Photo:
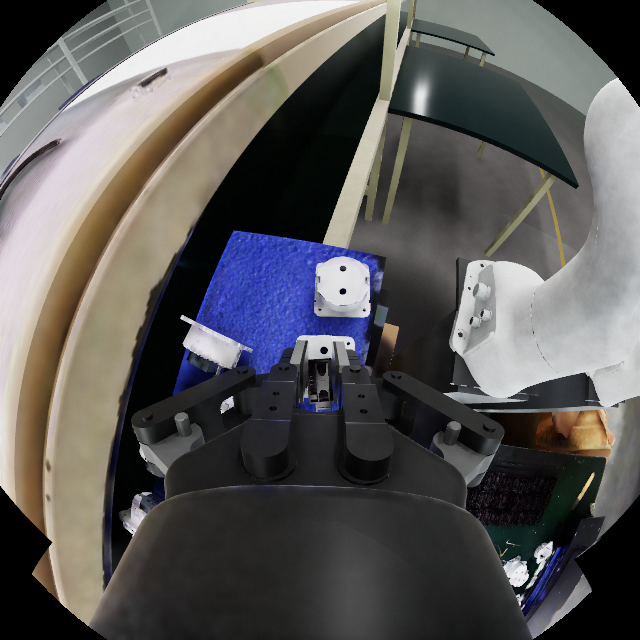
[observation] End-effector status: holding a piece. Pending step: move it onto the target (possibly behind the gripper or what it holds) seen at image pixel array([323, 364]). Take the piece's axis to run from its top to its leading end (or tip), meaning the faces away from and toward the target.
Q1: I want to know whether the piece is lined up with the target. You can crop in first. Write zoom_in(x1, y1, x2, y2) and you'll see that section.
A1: zoom_in(240, 320, 390, 470)
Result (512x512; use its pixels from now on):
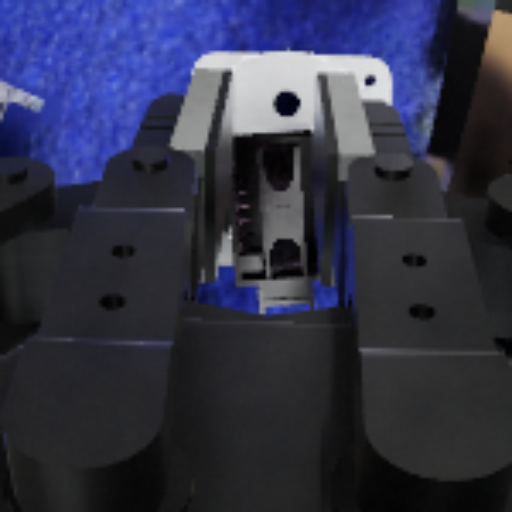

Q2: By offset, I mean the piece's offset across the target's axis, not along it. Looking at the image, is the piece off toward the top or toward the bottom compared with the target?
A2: It's off toward the bottom of the image.

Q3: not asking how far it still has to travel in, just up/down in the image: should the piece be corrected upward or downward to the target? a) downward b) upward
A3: b

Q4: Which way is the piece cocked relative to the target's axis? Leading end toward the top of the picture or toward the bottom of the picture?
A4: Up
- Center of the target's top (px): [284, 150]
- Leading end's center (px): [278, 210]
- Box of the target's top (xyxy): [184, 50, 386, 253]
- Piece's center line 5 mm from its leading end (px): [277, 217]
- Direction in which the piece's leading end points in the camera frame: [0.01, -0.03, 1.00]
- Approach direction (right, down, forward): [0.06, 0.29, 0.95]

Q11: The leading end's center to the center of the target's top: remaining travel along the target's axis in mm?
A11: Hard to tell from nearly end-on: probably 0 to 15 mm. A side view would help.
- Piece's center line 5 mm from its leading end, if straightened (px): [276, 209]
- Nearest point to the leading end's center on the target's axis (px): [283, 146]
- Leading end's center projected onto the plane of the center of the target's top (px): [279, 212]
